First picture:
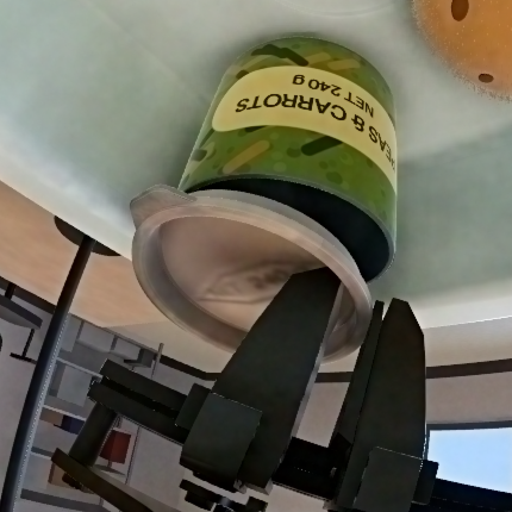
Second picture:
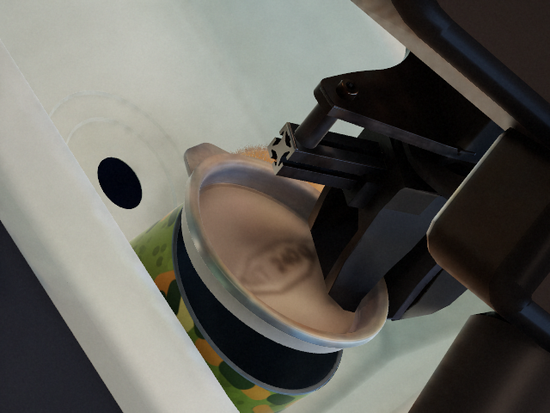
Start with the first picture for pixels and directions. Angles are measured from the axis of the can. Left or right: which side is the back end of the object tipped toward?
Left

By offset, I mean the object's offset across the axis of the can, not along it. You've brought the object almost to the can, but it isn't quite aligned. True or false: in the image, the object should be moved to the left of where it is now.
False

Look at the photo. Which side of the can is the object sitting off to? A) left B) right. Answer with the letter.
A

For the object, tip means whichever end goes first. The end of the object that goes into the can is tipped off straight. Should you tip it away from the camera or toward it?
toward

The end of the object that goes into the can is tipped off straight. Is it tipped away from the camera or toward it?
away

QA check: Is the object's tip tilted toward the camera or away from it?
The tip is tilted 11° away from the camera.
